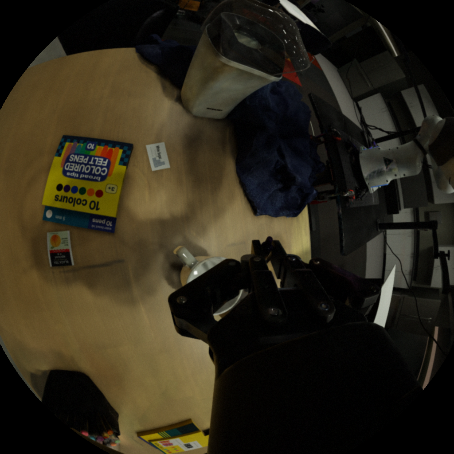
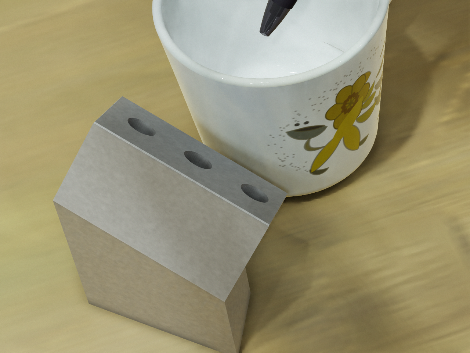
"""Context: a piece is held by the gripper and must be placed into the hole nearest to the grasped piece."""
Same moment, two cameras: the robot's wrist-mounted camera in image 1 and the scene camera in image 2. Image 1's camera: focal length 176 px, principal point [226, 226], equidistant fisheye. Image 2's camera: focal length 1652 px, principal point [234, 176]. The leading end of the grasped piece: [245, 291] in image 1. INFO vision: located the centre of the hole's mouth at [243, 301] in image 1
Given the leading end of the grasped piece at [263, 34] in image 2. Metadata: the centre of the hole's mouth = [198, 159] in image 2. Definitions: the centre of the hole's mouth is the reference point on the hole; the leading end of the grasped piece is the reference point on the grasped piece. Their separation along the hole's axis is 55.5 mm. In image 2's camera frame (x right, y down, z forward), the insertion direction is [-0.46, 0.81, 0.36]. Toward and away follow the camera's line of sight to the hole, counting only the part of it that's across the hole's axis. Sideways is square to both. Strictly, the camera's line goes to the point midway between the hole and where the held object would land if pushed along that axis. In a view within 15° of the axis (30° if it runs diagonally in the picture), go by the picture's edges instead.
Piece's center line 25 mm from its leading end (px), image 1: [248, 286]
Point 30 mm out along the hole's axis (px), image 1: [245, 296]
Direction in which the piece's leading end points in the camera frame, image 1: [-0.06, 0.63, 0.78]
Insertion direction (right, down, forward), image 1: [-0.05, 0.65, 0.76]
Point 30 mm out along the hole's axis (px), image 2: [234, 95]
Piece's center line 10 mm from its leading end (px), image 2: [275, 11]
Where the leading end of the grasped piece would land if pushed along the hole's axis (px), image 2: [196, 155]
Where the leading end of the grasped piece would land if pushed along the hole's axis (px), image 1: [241, 301]
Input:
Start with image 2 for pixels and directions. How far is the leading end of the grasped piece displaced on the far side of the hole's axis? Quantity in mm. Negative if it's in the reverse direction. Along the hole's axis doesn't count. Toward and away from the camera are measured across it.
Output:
+3.4
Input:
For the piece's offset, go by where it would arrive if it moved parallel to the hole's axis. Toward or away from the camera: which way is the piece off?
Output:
Away from the camera
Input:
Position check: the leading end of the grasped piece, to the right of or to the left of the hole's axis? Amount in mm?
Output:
1.4 mm left
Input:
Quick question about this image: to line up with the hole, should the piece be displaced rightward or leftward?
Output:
It should be displaced rightward.
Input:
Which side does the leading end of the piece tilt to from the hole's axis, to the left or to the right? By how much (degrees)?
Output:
1° right
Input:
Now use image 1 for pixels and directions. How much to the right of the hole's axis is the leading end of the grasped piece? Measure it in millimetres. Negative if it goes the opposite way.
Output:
-3.0
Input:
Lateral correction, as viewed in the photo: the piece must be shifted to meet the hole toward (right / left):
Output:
Right
